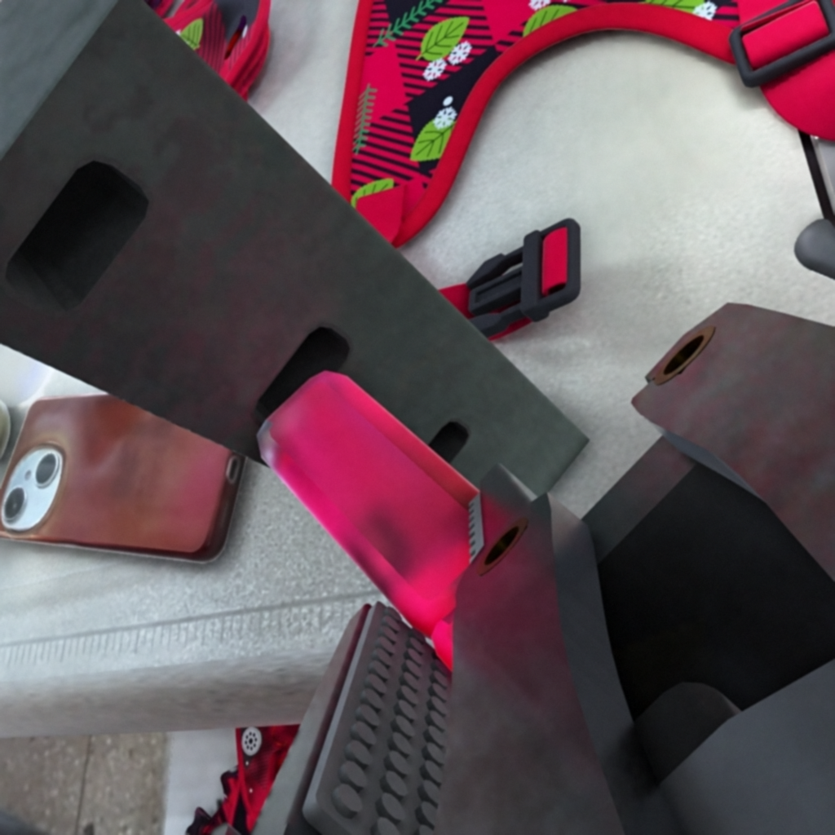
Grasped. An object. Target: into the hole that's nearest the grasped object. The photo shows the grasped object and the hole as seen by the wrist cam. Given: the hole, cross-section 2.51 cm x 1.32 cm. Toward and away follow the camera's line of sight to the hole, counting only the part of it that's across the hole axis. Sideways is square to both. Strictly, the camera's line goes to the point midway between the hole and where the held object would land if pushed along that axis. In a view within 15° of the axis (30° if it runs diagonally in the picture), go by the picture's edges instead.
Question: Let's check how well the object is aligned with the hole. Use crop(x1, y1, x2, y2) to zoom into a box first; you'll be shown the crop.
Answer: crop(140, 130, 580, 570)
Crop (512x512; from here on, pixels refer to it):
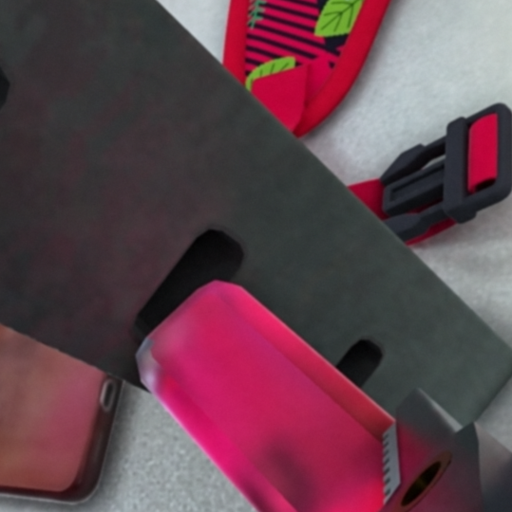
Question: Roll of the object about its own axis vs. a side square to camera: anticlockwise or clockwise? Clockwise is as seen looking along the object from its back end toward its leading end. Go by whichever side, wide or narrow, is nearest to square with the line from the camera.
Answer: Clockwise
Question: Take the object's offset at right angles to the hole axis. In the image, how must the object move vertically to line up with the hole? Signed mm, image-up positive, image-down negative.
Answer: +5.4 mm
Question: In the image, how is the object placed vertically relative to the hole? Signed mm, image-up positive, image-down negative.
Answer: -5.4 mm
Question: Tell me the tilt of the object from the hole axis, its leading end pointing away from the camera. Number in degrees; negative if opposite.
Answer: -1
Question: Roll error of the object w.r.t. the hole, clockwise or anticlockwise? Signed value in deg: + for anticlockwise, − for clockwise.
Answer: -13
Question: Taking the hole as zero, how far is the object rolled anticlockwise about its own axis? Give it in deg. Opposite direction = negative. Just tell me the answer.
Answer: -13
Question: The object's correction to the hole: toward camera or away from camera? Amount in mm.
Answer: Away from camera, 0.6 mm.
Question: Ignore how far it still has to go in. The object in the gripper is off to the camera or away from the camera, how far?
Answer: To the camera, 0.6 mm.
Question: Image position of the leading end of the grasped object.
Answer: (182, 325)
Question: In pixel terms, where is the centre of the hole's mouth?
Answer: (189, 290)
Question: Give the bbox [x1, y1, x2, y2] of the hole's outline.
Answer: [132, 228, 244, 349]
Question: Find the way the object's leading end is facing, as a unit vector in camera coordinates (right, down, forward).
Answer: [-0.60, -0.51, 0.61]
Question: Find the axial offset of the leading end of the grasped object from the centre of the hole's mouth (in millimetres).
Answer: 5.5
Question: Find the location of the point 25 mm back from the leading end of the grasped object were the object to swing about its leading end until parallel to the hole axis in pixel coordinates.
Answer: (258, 400)
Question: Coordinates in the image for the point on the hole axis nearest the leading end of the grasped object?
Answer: (205, 305)
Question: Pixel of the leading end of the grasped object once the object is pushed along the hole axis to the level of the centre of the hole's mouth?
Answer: (167, 310)
